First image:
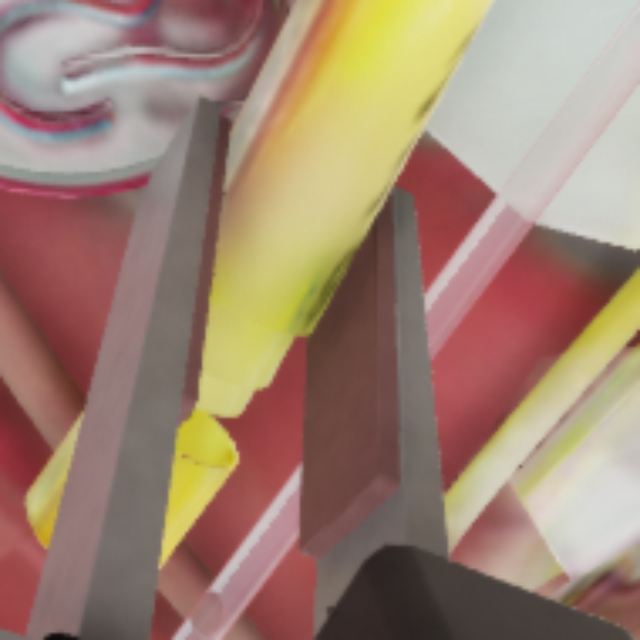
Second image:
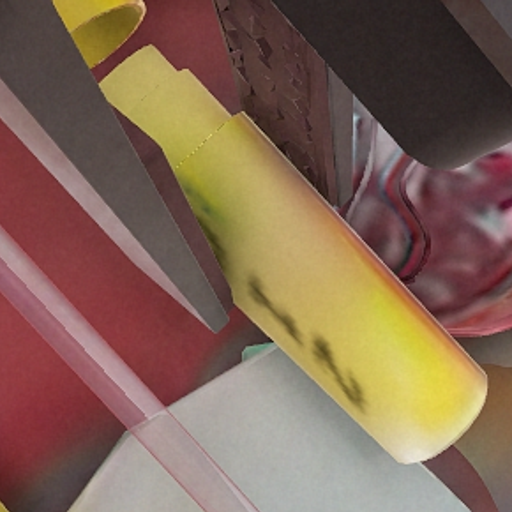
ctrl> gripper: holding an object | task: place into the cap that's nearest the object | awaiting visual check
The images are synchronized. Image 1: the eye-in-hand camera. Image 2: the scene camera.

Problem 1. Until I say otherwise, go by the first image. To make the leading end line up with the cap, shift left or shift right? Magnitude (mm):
Right, 0.5 mm

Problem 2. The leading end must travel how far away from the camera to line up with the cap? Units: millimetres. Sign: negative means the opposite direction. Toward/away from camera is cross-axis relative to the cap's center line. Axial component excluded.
0.4

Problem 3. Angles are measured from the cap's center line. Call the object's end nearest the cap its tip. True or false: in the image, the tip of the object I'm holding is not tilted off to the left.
True

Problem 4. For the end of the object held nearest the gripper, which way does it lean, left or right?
left

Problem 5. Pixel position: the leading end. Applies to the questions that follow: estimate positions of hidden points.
(193, 385)

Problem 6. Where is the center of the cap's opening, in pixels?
(173, 418)

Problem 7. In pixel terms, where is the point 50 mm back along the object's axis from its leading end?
(347, 88)

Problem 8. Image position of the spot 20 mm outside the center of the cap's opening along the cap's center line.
(245, 317)

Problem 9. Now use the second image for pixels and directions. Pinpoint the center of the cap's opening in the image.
(83, 49)

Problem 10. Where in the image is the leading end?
(114, 82)

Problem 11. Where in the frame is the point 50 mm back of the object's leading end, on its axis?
(328, 302)

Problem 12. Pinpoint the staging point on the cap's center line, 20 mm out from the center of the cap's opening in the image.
(166, 154)

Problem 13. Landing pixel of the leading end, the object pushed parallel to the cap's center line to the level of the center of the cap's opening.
(86, 47)

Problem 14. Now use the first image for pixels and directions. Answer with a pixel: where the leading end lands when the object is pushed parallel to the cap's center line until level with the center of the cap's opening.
(169, 417)
